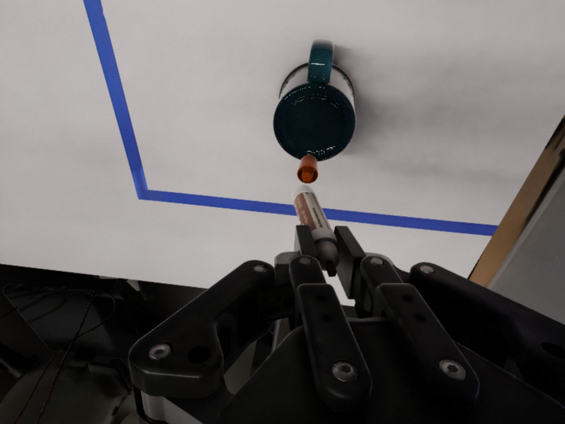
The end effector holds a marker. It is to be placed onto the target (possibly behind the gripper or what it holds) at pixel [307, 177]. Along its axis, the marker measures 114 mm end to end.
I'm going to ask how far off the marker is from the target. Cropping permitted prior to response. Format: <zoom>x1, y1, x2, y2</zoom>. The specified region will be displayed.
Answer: <zoom>260, 130, 360, 230</zoom>
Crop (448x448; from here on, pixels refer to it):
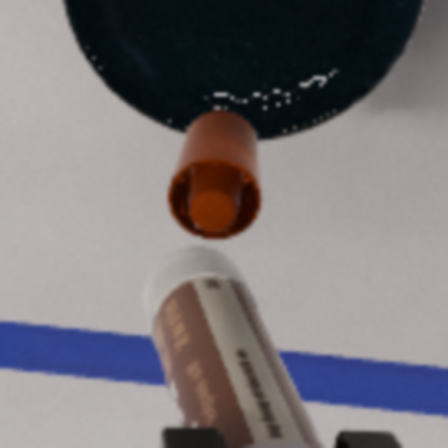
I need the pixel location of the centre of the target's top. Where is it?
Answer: (212, 215)
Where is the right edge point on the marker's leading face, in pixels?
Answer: (245, 298)
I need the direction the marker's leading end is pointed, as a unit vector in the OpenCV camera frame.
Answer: [-0.06, -0.36, 0.93]
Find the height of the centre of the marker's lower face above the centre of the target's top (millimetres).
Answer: 27
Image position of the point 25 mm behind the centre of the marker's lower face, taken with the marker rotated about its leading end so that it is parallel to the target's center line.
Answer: (184, 383)
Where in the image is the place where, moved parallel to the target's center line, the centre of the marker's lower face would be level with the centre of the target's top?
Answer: (203, 216)
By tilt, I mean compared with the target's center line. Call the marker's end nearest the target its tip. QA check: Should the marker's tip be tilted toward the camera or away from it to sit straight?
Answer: The tip should be tilted 17° toward the camera.
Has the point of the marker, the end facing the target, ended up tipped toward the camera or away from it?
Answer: Away from it
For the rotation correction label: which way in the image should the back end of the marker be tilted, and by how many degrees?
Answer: Left, 9°
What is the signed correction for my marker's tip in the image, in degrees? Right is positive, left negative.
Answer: 9°
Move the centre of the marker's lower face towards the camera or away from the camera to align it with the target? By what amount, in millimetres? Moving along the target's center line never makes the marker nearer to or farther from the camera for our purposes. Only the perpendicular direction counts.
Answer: 0 mm
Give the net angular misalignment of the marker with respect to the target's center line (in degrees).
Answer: 19
